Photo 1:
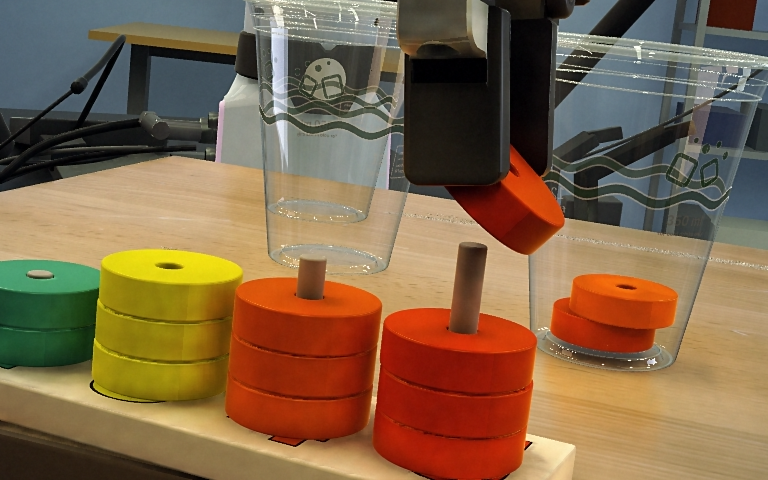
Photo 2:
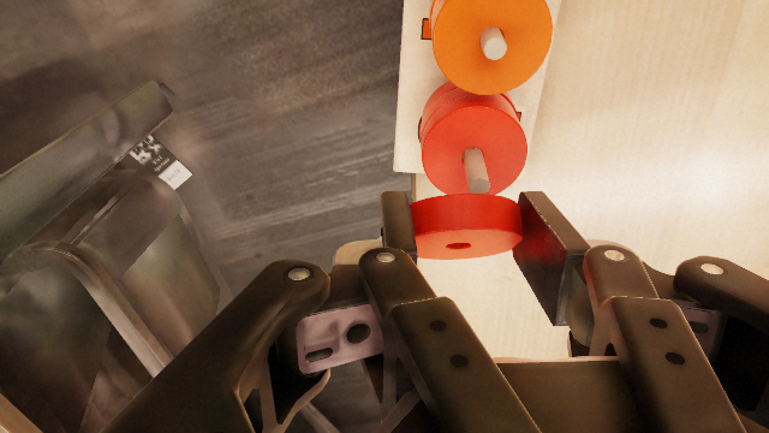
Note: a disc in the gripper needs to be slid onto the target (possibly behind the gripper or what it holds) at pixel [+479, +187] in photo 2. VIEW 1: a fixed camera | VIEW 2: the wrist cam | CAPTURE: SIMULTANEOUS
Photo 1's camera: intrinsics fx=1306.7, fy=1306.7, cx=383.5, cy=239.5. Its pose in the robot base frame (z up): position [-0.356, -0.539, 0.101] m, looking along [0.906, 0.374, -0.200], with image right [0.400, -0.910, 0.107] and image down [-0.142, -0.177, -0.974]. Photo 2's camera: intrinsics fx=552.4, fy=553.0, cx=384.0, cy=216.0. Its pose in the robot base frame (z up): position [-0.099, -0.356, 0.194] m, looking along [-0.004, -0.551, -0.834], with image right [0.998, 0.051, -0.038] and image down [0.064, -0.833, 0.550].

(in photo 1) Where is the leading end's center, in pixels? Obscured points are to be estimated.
(476, 194)

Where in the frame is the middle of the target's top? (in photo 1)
(473, 244)

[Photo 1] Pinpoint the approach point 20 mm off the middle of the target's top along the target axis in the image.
(483, 160)

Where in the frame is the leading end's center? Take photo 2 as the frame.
(457, 213)

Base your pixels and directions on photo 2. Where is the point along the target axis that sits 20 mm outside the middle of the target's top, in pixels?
(486, 222)

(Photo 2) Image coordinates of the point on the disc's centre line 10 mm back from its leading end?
(460, 245)

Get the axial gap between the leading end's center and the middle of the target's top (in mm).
13 mm

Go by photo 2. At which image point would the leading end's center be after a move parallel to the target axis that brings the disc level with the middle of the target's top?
(454, 191)

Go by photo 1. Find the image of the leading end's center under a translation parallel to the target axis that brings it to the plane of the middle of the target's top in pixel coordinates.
(469, 250)

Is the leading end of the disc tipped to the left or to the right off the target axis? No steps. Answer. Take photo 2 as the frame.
Right

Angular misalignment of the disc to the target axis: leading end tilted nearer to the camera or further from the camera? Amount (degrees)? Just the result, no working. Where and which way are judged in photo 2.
Nearer, 39°
